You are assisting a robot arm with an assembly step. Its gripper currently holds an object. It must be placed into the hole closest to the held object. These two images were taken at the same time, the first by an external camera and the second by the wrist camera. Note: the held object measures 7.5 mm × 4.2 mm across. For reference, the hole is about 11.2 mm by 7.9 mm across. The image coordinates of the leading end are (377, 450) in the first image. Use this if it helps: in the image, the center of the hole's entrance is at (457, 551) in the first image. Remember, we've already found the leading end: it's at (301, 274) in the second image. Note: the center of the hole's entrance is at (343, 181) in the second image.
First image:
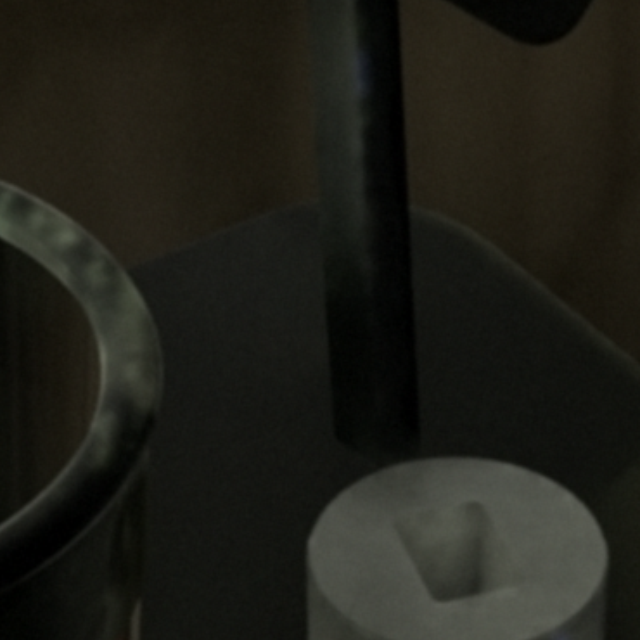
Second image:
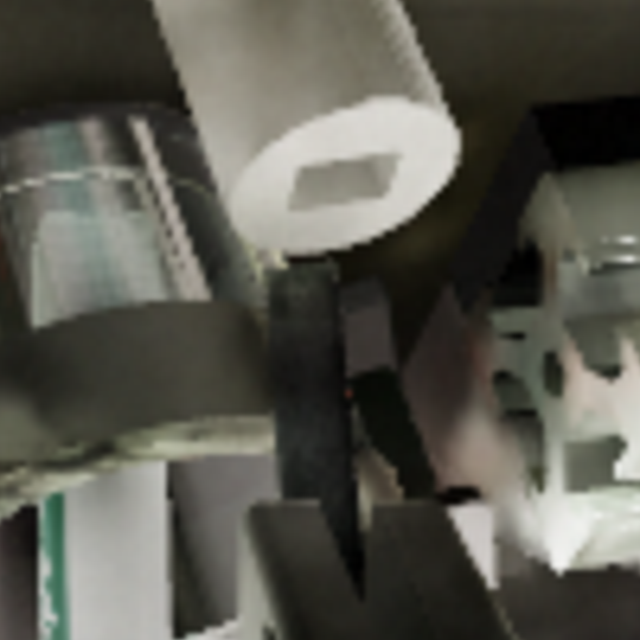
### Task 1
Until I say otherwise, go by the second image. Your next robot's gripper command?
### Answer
Swing the object's back end 12 deg right and 7 deg away from the camera, pivoting on its leading end. Turn it 13 deg clockwise, as seen from its back end. Move the object 7 mm right and 2 mm toward the camera. Then guide it straight in.

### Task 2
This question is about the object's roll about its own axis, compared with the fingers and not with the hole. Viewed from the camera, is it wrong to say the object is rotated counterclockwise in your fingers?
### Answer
No

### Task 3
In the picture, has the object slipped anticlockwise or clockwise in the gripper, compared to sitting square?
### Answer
anticlockwise
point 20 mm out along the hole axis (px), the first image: (460, 357)
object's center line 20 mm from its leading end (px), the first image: (364, 220)
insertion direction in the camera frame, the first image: [-0.05, 0.74, 0.67]
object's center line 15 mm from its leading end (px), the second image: (310, 396)
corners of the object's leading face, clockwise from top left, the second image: (262, 265), (336, 258), (339, 282), (266, 289)
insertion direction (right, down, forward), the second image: [-0.21, -0.81, 0.54]
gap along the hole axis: 7 mm
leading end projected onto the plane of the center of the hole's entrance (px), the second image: (280, 219)
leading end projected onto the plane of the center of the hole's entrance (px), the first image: (378, 518)
